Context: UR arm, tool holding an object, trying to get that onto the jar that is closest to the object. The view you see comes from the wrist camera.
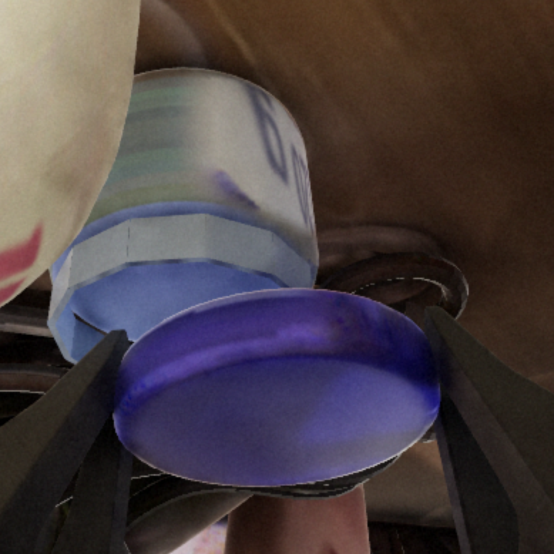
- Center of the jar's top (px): (184, 333)
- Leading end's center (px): (278, 366)
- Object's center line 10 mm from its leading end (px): (281, 414)
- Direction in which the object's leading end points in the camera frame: [-0.06, -0.78, 0.62]
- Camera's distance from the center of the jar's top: 17.3 cm
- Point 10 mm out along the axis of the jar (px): (183, 378)
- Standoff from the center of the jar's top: 11 mm
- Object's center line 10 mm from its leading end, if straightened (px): (280, 414)
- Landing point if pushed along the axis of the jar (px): (276, 318)

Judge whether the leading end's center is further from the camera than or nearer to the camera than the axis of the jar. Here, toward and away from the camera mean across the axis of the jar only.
Nearer

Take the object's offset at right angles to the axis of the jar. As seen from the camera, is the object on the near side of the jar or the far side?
near

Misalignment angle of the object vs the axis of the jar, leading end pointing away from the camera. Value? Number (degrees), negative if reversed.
0

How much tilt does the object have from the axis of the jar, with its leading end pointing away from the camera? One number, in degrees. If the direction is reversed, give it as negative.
0

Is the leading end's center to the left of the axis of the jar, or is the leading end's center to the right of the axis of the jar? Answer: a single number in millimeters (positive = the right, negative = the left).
18

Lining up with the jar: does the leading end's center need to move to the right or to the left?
Left
